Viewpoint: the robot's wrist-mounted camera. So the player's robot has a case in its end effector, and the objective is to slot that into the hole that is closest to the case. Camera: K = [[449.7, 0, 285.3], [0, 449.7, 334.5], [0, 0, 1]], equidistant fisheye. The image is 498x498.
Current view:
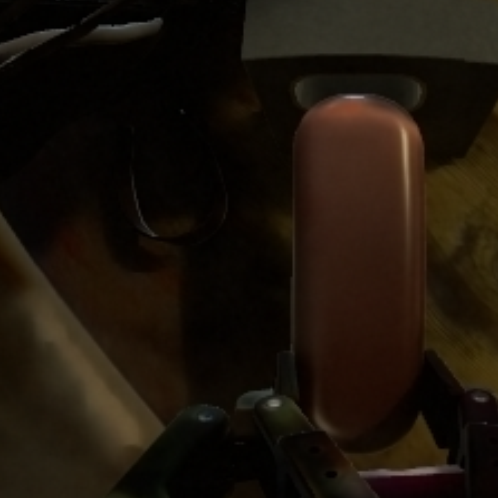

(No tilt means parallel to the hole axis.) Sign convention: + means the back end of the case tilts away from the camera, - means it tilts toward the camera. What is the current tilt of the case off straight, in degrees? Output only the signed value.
+6
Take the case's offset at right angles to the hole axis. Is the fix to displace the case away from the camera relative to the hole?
Yes
